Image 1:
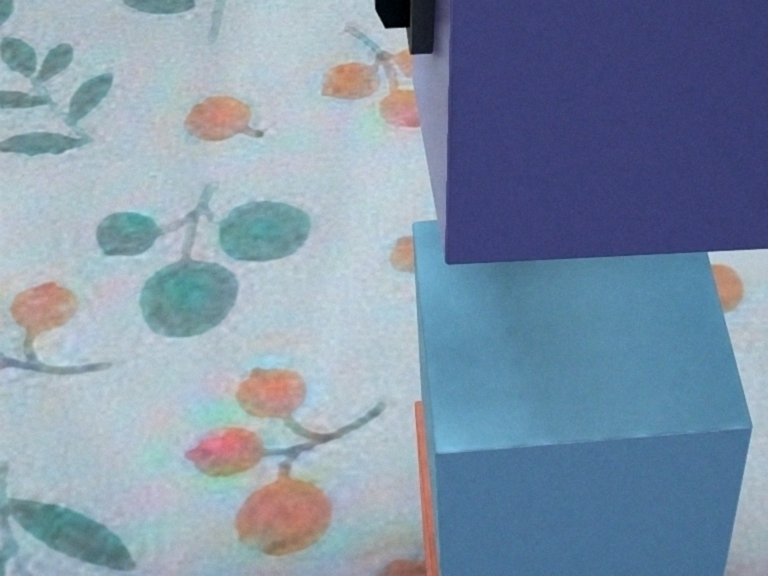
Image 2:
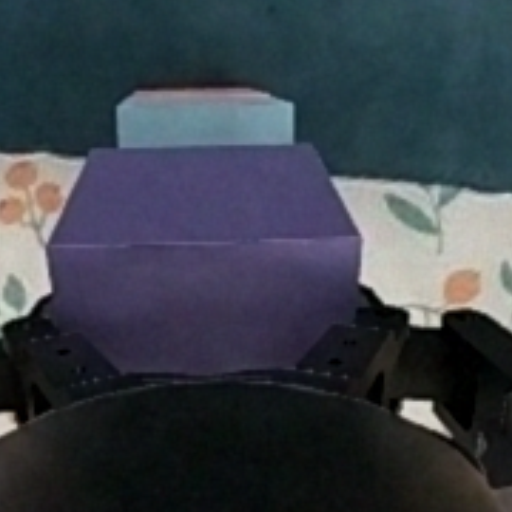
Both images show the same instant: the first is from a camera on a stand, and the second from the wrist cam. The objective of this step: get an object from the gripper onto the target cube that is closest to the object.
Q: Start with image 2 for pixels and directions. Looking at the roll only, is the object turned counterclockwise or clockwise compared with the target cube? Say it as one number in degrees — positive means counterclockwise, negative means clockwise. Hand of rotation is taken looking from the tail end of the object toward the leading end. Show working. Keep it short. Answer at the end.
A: Across its leading end, its midline runs from [100, 247] to [308, 241]
Matched to the target cube, that would run from [100, 245] to [308, 243]
So it's rolled about 1° counterclockwise
Answer: +1

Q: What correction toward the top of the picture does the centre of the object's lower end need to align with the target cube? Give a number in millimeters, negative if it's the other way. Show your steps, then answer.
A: Leading end at [204, 245], target cube at [207, 192]
Gap along the axis ≈ 40.8 mm
Pushed straight on, it lands at [197, 217]
Its miss has a component of 24.5 px toward the bottom of the picture
Scale that way ≈ 2.44 px/mm
Offset = 24.5 / 2.44 = 10.0 mm
Answer: +10.0

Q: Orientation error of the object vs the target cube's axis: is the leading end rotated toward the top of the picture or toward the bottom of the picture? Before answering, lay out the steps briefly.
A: Leading end at [204, 245]
50 mm back along its center line: [205, 327]
If it were straight, that would be at [216, 297]
The difference has a component of 31.3 px toward the bottom of the picture
At about 3.45 px/mm, that's 31.3 / 3.45 = 9.1 mm
Its tail end leans asin(9.1 / 50) = 10° that way, so its leading end points toward the top of the picture
Answer: Up

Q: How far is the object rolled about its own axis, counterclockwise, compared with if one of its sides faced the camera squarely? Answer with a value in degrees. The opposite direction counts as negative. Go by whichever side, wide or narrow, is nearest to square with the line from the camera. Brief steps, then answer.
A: Across its leading end, its midline runs from [100, 247] to [308, 241]
Square to the camera, that would run from [100, 246] to [308, 243]
So it's rolled about 1° counterclockwise
Answer: +1

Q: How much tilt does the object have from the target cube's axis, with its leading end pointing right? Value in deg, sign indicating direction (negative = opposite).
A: +3

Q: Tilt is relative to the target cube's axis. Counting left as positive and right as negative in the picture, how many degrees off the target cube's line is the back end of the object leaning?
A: 3°
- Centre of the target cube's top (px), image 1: [572, 317]
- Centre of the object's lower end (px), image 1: [590, 159]
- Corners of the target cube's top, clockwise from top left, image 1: [409, 219], [694, 195], [755, 427], [434, 454]
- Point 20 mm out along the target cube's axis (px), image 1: [574, 259]
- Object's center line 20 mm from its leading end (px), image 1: [596, 80]
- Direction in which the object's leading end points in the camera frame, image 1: [0.00, 0.79, 0.62]
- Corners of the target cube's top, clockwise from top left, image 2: [116, 105], [294, 102], [292, 273], [123, 279]
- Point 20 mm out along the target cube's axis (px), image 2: [211, 203]
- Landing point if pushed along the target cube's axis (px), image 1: [583, 283]
